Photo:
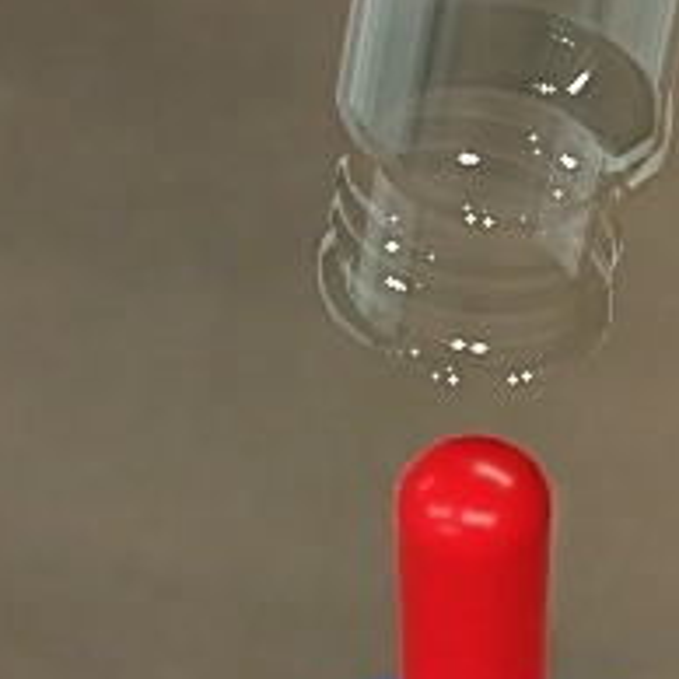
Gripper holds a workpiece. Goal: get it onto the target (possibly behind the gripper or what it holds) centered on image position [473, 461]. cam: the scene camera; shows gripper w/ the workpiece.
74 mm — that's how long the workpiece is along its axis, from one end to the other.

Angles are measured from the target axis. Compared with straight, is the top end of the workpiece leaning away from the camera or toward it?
Away
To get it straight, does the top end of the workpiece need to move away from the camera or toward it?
Toward
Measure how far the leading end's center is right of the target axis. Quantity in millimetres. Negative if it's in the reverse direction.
-0.8
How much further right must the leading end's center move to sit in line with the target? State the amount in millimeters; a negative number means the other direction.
0.8
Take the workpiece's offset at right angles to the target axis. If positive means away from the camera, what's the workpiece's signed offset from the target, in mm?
-7.4 mm
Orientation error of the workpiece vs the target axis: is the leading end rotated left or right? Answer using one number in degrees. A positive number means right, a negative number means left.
-9
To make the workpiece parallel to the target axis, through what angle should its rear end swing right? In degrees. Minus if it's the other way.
-9
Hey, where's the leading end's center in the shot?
(462, 301)
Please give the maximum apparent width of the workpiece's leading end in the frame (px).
301 px
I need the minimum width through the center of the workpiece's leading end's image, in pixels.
181 px
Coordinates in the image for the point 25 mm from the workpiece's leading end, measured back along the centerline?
(513, 42)
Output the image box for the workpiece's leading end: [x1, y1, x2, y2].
[313, 208, 611, 396]
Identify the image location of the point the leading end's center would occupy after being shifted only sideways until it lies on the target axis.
(472, 236)
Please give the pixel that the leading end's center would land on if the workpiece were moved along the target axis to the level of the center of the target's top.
(463, 526)
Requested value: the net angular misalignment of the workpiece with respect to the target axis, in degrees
10°
